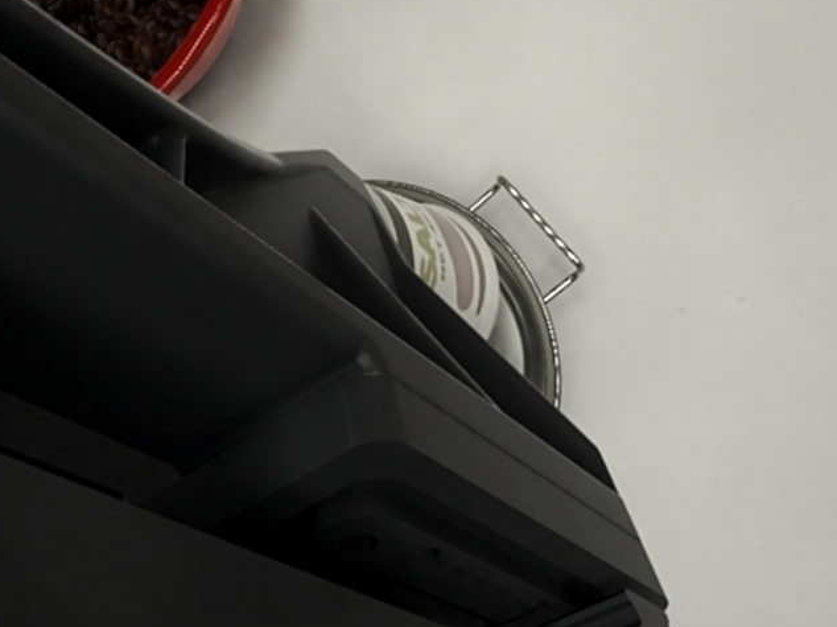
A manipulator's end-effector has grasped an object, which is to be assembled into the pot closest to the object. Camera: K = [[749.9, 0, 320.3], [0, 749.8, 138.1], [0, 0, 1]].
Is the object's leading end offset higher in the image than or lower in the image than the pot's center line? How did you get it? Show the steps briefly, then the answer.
Leading end at (414, 292), pot at (363, 364)
Gap along the axis ≈ 7.5 mm
Pushed straight in, it lands at (420, 293)
Its miss has a component of 71.8 px up in the image
Scale that way ≈ 3.93 px/mm
Offset = 71.8 / 3.93 = 18.3 mm
Answer: Higher

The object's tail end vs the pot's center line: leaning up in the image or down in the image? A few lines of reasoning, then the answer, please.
Leading end at (414, 292)
10 mm back along its center line: (396, 286)
If it were straight, that would be at (406, 290)
The difference has a component of 4.0 px up in the image
At about 4.21 px/mm, that's 4.0 / 4.21 = 1.0 mm
Its tail end leans asin(1.0 / 10) = 6° that way, so its leading end points down in the image
Answer: Up

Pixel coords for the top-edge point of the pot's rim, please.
(361, 184)

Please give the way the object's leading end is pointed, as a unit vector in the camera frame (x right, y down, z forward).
[0.55, 0.29, 0.79]

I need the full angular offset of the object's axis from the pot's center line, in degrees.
16 deg
